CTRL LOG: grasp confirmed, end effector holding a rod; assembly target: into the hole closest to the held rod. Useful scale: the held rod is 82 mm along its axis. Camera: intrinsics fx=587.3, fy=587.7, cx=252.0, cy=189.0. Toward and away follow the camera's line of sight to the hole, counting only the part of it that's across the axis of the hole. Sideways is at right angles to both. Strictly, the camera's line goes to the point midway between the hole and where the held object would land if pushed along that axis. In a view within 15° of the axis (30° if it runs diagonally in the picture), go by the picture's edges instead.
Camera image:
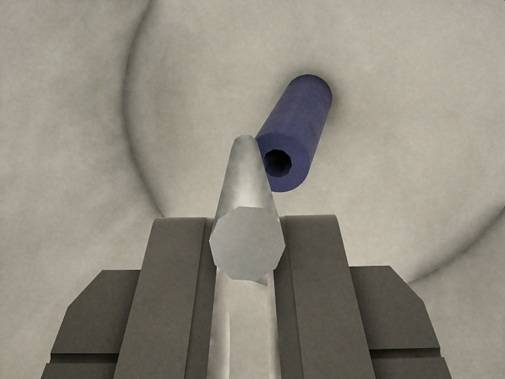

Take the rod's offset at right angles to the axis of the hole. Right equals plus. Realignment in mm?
8 mm
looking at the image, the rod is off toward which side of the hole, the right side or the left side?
the left side
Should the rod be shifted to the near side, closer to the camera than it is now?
No
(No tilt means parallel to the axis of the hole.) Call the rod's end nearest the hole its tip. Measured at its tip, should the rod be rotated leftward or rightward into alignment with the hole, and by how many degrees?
Rightward, 4°
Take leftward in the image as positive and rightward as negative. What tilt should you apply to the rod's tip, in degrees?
-4°
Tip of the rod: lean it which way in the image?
Right
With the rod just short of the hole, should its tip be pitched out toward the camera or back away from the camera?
Out toward the camera
